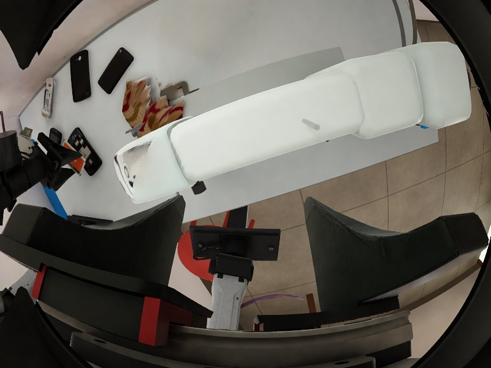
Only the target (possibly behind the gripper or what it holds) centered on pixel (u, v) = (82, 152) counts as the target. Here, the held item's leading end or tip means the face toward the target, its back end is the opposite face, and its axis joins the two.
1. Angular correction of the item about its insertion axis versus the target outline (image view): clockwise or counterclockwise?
clockwise
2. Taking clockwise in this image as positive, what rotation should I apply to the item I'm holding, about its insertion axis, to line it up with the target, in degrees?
+11°
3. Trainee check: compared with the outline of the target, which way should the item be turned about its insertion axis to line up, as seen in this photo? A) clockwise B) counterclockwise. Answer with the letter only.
A
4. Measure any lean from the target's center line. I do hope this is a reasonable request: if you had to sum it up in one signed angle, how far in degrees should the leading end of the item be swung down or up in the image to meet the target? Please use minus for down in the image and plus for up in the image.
-4°
